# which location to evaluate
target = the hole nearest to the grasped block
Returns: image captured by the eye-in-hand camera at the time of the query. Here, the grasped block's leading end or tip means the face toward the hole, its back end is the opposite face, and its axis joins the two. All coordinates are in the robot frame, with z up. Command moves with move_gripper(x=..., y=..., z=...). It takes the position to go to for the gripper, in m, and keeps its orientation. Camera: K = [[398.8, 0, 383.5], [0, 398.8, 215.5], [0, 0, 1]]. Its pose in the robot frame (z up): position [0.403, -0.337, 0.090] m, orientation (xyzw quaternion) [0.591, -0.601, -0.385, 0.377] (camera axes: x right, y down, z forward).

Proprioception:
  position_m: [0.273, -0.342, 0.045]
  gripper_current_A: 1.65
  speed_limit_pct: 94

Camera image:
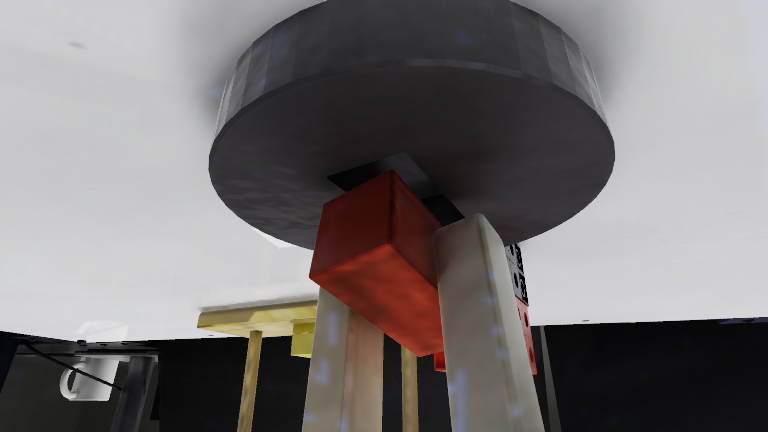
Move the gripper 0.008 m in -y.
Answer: move_gripper(x=0.273, y=-0.350, z=0.045)
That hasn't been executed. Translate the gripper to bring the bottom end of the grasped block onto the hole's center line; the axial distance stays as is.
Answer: move_gripper(x=0.273, y=-0.342, z=0.045)
